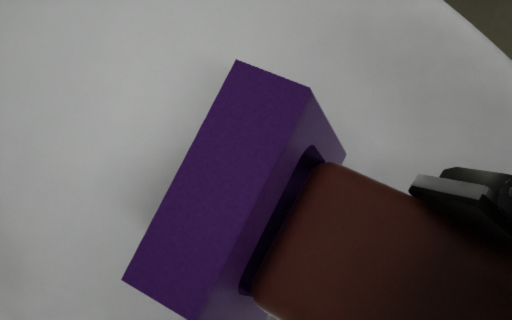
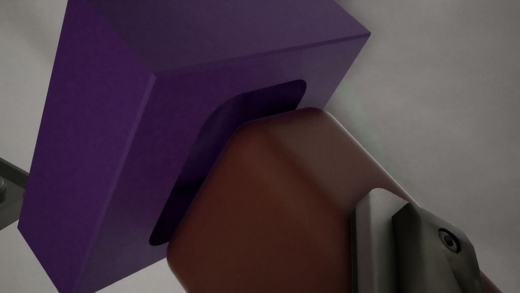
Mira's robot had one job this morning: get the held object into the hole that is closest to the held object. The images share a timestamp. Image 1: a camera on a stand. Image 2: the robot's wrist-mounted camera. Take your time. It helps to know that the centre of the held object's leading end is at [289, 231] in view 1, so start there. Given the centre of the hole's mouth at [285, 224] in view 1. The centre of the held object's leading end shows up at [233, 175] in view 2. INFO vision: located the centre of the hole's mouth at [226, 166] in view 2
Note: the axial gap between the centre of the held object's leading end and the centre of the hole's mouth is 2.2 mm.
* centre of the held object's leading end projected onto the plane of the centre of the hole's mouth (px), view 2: [228, 169]
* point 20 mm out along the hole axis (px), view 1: [336, 248]

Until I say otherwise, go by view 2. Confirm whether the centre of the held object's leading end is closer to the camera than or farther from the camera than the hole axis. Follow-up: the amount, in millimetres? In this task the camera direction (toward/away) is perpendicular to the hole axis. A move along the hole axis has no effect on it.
farther, 2.3 mm
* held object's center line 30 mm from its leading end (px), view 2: [306, 264]
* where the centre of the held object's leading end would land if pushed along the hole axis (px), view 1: [284, 229]
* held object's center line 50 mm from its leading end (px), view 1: [423, 300]
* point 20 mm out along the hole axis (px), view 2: [275, 223]
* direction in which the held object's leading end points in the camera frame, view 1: [-0.83, -0.39, 0.40]
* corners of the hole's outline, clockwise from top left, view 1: [309, 138], [328, 166], [263, 298], [232, 293]
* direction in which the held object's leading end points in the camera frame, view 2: [-0.61, -0.70, 0.36]

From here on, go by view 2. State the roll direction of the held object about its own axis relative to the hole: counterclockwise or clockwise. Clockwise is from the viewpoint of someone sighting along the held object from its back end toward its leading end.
clockwise

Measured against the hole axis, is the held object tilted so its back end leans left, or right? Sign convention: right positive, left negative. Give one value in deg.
-2

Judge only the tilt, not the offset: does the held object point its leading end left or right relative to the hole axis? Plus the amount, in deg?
right, 2 degrees

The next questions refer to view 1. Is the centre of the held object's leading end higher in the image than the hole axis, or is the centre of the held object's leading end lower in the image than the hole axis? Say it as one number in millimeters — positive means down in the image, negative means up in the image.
+1.8

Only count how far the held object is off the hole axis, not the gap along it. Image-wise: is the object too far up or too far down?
Too far down
